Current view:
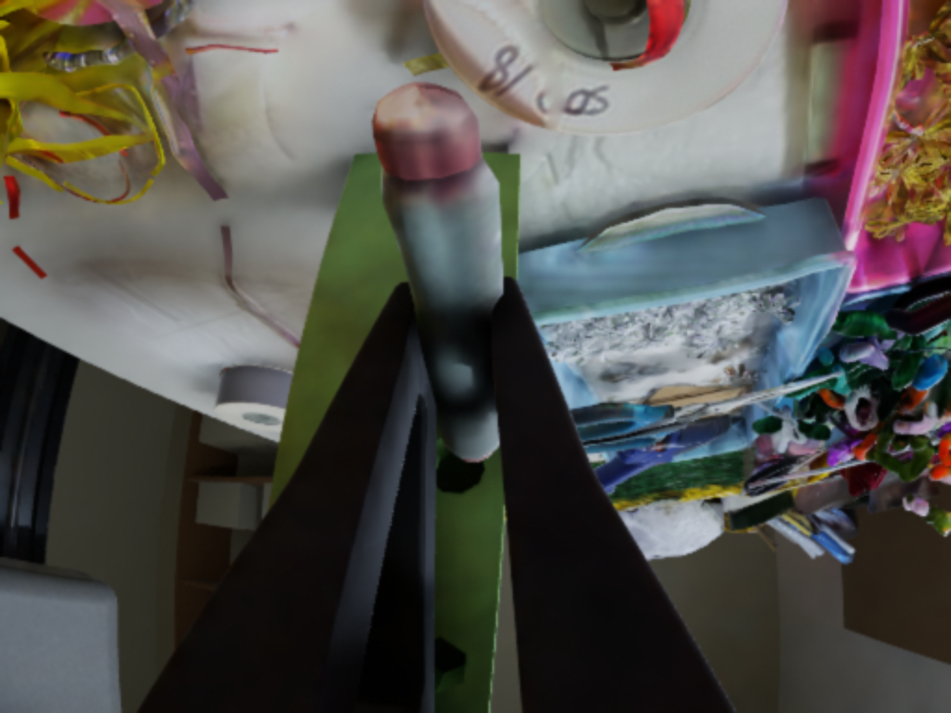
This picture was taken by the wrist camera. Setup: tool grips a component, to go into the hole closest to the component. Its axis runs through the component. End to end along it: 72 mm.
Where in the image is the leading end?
[474, 449]
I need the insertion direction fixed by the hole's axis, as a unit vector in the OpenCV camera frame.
[0.04, 0.40, 0.92]
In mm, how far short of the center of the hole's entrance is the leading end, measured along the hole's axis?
Hard to tell from nearly end-on: about 0 to 4 mm. A side view would help.
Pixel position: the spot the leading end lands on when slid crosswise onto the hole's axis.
[454, 462]
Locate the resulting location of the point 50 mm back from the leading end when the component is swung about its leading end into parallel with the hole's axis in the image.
[457, 345]
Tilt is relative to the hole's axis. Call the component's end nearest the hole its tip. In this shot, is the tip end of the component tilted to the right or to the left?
It's tilted to the right.
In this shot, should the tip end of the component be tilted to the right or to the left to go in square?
It should be tilted to the left.
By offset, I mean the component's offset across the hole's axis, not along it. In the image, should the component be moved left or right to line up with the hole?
Left
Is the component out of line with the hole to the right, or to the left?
right
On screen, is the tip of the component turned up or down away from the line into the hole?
down
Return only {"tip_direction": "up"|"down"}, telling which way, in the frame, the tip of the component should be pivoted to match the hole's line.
{"tip_direction": "up"}
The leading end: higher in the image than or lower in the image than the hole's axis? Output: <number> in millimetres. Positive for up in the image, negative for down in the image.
2.8
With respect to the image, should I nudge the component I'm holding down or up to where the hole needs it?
down
